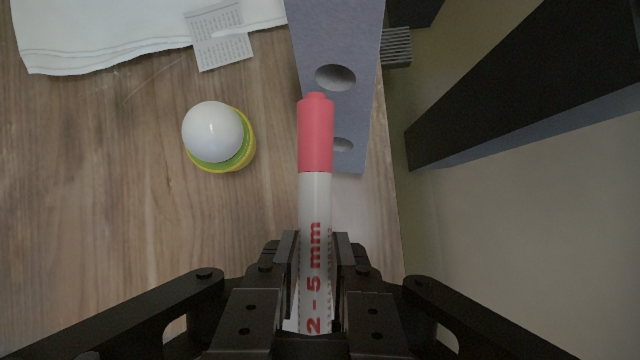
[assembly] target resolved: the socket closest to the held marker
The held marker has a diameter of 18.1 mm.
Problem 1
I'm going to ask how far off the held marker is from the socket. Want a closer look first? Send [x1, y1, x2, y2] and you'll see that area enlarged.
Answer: [210, 0, 410, 200]
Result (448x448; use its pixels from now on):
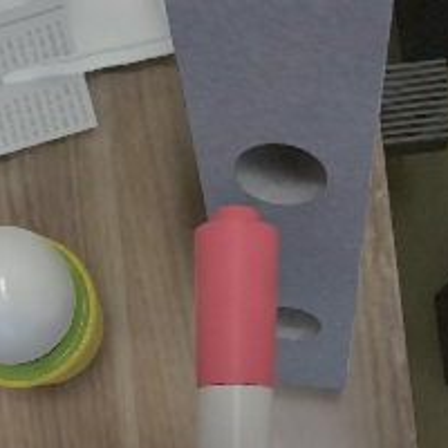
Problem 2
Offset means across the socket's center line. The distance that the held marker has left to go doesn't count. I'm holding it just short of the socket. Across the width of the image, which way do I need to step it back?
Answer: To the right.
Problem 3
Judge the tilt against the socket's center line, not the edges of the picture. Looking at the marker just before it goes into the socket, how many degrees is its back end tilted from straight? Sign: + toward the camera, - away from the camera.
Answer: -14.7°
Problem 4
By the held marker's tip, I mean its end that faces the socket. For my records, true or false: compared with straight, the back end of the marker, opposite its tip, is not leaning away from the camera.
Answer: False
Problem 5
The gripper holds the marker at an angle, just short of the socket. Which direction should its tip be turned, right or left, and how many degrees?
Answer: Right, 9.0 degrees
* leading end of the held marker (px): (236, 212)
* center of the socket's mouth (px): (280, 175)
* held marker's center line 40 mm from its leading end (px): (235, 396)
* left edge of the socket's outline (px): (233, 167)
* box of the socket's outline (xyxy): [233, 143, 327, 204]
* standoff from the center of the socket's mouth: 11 mm
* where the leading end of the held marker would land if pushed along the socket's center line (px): (243, 170)
